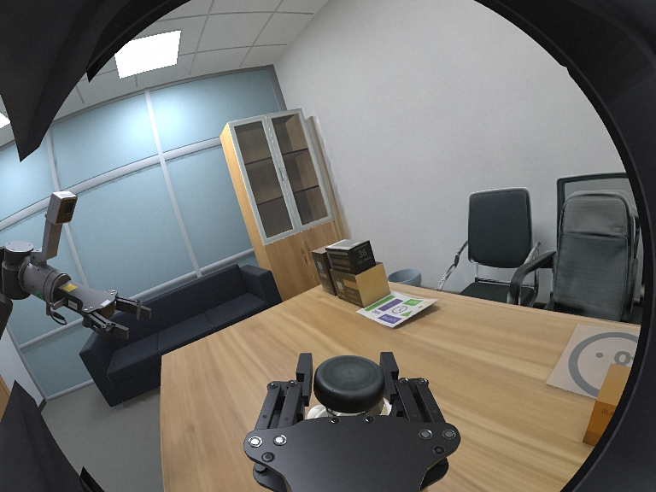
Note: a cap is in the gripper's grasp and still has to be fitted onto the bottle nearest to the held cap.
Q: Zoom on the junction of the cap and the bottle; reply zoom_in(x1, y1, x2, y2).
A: zoom_in(300, 330, 420, 450)
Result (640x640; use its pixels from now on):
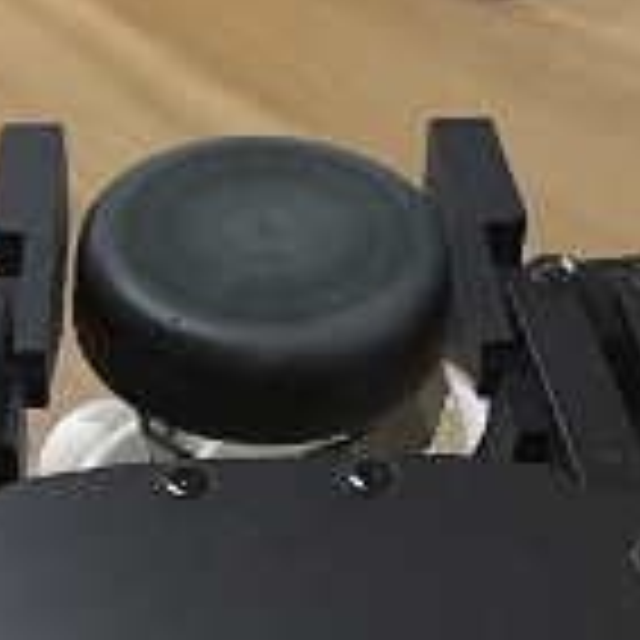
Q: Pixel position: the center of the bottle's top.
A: [281, 361]
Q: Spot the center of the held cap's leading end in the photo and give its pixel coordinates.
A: [261, 317]
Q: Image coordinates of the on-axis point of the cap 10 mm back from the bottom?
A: [267, 249]
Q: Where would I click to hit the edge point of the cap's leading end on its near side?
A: [301, 447]
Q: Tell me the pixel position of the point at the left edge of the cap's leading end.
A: [73, 334]
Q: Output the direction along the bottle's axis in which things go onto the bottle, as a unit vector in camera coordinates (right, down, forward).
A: [0.29, 0.94, 0.20]
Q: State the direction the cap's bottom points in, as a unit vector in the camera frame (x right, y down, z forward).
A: [-0.03, 0.97, 0.25]
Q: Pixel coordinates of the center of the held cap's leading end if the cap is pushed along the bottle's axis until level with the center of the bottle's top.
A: [280, 371]
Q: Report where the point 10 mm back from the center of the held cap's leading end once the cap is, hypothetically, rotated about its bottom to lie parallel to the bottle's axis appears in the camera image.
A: [237, 250]
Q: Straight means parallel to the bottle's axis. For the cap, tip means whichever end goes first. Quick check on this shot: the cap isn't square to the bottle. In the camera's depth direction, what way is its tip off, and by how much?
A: Away from the camera, 6°
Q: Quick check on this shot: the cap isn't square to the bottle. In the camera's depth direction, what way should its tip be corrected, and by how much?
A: Toward the camera, 6°
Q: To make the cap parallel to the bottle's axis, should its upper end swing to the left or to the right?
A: Left
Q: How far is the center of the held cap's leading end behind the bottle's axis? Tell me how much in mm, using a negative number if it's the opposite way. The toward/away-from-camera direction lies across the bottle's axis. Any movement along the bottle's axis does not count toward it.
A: -1.8
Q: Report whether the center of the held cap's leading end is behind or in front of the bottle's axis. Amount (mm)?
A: In front, 1.8 mm
